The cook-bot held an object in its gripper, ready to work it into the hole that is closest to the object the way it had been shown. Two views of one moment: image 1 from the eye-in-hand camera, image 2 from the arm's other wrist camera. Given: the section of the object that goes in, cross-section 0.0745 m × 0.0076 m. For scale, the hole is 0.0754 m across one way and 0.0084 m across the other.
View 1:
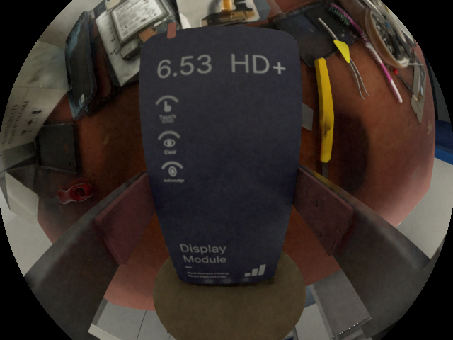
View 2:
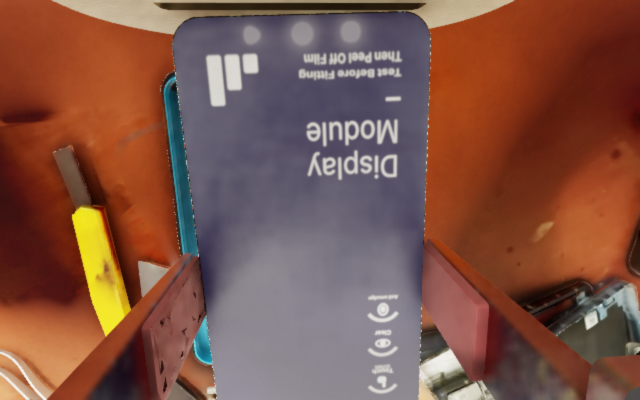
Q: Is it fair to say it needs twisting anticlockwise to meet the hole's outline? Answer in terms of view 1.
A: No
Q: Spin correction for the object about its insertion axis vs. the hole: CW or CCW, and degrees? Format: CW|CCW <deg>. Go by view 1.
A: CW 2
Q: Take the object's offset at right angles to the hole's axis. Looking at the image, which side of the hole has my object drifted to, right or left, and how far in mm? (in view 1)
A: Left, 2.5 mm
